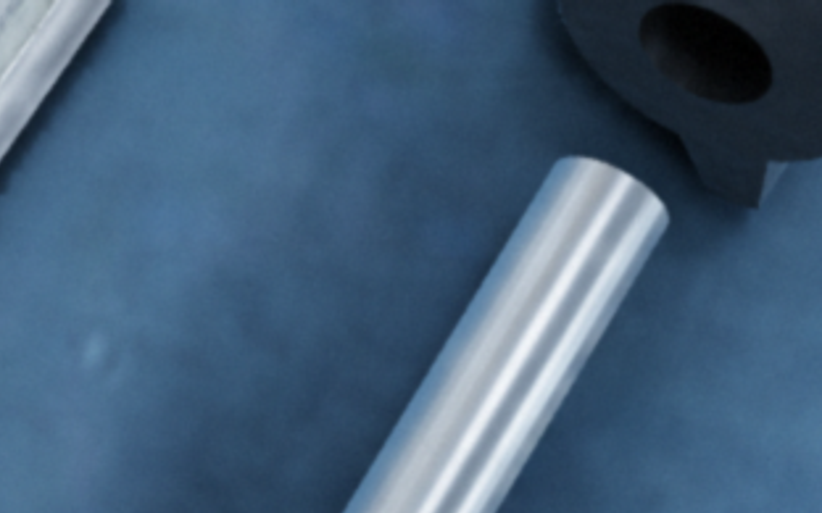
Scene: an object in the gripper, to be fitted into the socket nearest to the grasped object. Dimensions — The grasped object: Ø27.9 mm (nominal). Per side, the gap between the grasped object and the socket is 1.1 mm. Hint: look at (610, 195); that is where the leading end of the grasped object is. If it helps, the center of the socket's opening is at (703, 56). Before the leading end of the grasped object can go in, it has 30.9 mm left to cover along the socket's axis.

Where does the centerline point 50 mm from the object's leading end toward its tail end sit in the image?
(494, 387)

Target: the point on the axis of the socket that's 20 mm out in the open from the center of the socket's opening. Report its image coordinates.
(651, 135)

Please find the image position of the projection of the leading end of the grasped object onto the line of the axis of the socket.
(622, 179)

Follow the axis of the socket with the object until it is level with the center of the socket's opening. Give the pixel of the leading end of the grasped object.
(686, 79)

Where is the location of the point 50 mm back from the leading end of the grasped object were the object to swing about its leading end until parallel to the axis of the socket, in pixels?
(486, 383)

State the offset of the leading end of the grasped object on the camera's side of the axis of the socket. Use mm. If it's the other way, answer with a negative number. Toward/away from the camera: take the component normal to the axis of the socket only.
-11.0

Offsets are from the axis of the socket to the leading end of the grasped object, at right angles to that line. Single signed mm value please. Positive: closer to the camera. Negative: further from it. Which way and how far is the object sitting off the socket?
-11.0

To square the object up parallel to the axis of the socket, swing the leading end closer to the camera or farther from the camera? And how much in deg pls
closer, 1.7 deg

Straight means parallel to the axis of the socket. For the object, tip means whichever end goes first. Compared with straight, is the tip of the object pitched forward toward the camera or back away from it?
The tip is pitched back away from the camera.

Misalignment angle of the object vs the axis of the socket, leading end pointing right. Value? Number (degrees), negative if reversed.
-2.2

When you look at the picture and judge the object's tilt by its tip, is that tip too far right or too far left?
The tip is too far left.
